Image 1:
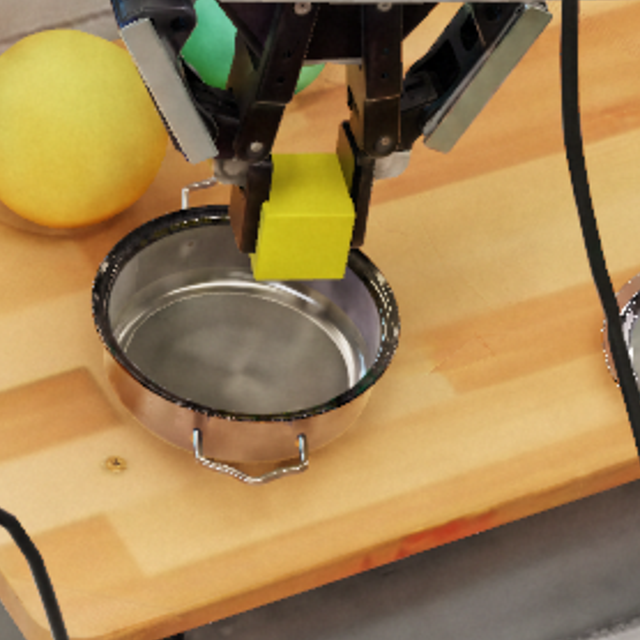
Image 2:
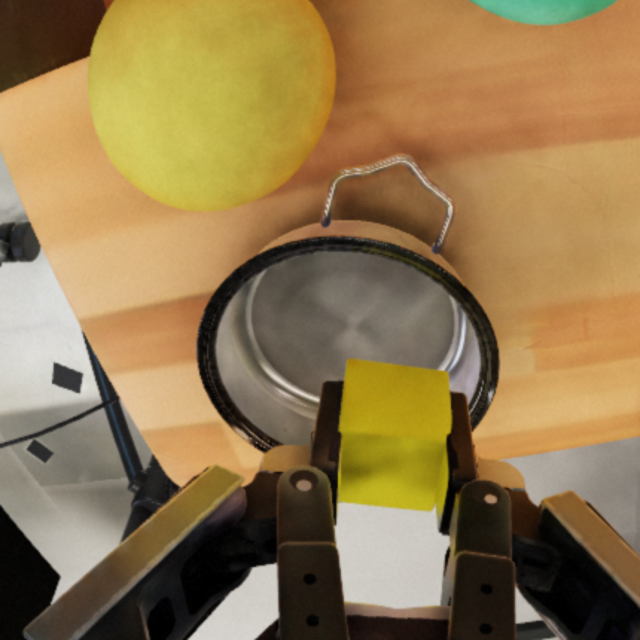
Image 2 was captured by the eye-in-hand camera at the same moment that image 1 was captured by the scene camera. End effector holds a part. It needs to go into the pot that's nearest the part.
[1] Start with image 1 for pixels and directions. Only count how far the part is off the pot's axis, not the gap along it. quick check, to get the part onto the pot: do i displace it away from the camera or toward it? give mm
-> toward the camera, 11.6 mm
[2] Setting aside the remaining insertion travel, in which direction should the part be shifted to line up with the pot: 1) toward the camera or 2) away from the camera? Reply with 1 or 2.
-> 1
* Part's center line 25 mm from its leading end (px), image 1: (302, 192)
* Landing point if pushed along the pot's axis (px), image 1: (285, 291)
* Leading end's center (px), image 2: (390, 400)
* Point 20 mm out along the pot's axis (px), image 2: (340, 417)
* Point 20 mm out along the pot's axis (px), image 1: (253, 265)
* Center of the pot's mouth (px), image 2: (345, 375)
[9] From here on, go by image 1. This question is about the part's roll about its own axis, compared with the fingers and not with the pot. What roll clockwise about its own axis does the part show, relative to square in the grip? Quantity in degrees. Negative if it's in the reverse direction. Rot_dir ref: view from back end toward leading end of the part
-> 3
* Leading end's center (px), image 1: (292, 249)
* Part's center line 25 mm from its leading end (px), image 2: (389, 463)
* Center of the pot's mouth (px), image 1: (246, 309)
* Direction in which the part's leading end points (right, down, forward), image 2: [-0.07, -0.59, 0.80]
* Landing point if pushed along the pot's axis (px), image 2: (392, 361)
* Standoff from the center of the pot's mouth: 18.8 mm
